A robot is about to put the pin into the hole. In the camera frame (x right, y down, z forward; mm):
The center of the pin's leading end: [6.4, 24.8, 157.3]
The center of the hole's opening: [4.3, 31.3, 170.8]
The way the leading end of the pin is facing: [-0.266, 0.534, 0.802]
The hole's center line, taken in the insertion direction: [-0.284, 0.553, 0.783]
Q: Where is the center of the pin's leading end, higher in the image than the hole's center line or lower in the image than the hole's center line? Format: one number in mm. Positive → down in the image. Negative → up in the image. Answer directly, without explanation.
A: +2.5
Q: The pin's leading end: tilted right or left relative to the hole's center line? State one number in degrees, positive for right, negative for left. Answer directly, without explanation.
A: +1.1
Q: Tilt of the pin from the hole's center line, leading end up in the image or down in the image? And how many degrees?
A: up, 1.5 degrees
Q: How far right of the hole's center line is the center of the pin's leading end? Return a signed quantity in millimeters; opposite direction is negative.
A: -2.1
